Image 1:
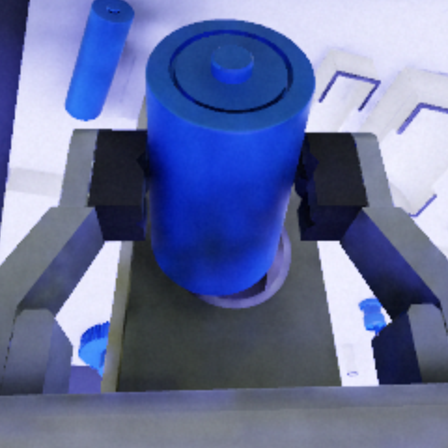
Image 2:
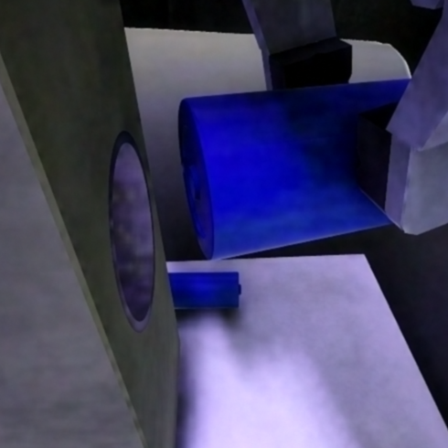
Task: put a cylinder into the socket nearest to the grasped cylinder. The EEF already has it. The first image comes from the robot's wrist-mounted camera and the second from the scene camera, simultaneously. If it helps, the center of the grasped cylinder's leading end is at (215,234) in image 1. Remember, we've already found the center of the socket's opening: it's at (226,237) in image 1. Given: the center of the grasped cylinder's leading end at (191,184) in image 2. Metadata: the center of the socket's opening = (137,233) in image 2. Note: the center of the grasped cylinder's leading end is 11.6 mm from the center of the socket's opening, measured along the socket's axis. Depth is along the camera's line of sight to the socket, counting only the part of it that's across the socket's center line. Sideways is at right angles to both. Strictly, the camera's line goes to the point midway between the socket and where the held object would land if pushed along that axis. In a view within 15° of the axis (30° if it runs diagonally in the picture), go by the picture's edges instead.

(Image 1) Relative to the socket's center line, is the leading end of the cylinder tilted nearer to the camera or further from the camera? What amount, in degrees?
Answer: further, 5 deg
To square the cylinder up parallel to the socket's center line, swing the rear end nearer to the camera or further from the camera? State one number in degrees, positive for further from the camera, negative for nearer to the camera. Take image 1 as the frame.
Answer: +5
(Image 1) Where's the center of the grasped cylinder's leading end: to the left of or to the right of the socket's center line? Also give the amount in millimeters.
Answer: left, 3.0 mm
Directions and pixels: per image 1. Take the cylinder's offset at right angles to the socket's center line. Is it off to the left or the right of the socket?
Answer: left
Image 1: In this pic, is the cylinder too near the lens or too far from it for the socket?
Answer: Too near
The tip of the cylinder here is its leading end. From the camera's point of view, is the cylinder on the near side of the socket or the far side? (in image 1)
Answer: The near side.
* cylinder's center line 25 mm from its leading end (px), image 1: (221,174)
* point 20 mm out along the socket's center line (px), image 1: (248,197)
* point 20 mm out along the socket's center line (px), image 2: (234,228)
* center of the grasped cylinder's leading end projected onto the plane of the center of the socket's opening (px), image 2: (135,186)
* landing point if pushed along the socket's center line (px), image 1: (203,257)
